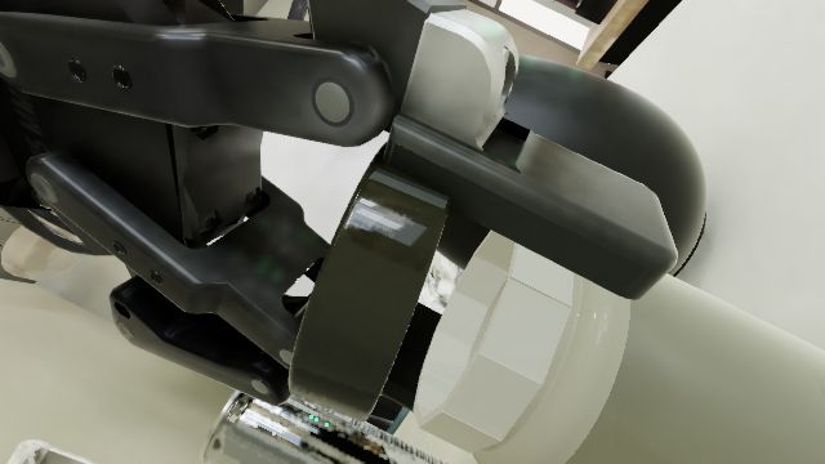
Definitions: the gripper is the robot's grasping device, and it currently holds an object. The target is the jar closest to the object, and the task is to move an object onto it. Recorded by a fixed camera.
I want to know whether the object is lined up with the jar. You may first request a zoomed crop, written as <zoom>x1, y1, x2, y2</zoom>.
<zoom>190, 44, 610, 464</zoom>
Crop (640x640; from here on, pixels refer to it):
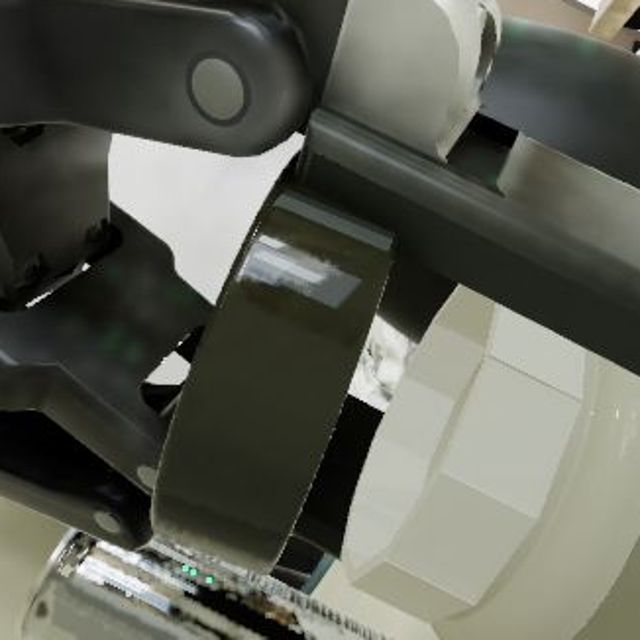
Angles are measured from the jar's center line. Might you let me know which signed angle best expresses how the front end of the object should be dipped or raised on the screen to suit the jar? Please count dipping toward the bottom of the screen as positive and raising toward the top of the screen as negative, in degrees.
+6°
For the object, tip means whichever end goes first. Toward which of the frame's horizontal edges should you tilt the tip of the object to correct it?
Toward the bottom edge
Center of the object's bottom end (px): [339, 367]
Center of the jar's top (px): [416, 407]
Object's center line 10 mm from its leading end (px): [256, 336]
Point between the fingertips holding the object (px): [582, 455]
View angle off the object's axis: 87°
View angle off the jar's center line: 78°
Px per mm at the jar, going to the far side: 1.8
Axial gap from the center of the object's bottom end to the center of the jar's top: 9.9 mm
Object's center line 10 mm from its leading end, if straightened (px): [260, 328]
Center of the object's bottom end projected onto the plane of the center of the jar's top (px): [417, 406]
